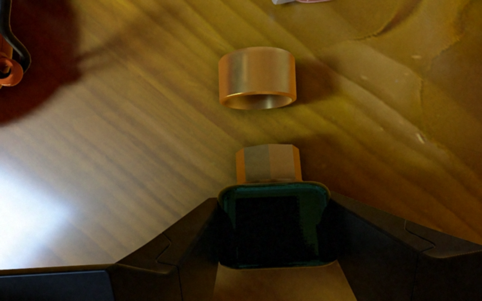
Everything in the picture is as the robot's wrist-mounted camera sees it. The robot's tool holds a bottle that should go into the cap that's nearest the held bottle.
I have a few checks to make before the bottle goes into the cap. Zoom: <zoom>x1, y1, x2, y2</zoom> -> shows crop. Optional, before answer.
<zoom>140, 11, 430, 301</zoom>
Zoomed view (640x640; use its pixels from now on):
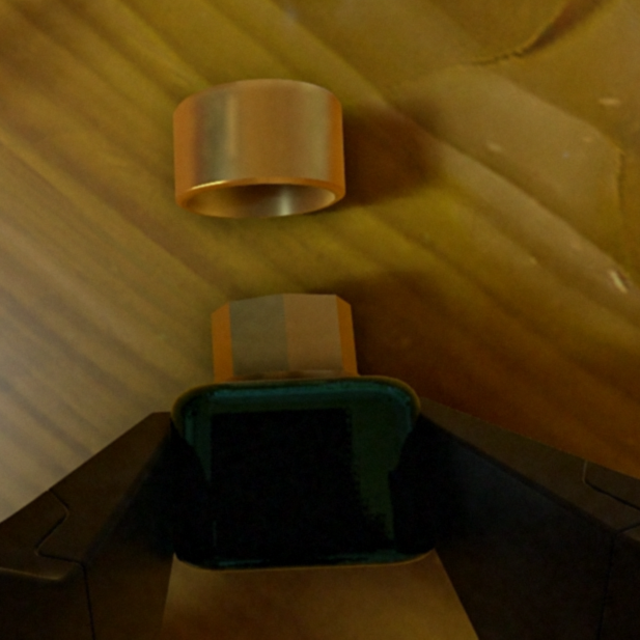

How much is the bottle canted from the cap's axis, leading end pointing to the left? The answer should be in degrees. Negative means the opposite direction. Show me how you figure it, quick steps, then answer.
Leading end at [280, 307]
30 mm back along its center line: [291, 476]
If it were straight, that would be at [286, 472]
The difference has a component of 4.2 px to the right
At about 5.68 px/mm, that's 4.2 / 5.68 = 0.7 mm
Its tail end leans asin(0.7 / 30) = 1° that way, so its leading end points to the left
Answer: 1

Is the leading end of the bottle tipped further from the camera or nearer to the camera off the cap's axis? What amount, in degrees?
further, 11 degrees

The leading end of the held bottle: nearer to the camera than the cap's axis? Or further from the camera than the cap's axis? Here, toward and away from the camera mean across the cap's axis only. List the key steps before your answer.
Leading end at [280, 307], cap at [259, 202]
Gap along the axis ≈ 19.1 mm
Pushed straight in, it lands at [276, 205]
Its miss has a component of 3.4 px further from the camera
Scale that way ≈ 1.19 px/mm
Offset = 3.4 / 1.19 = 2.9 mm
Answer: further
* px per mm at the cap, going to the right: 5.5
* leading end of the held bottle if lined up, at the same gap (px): [263, 307]
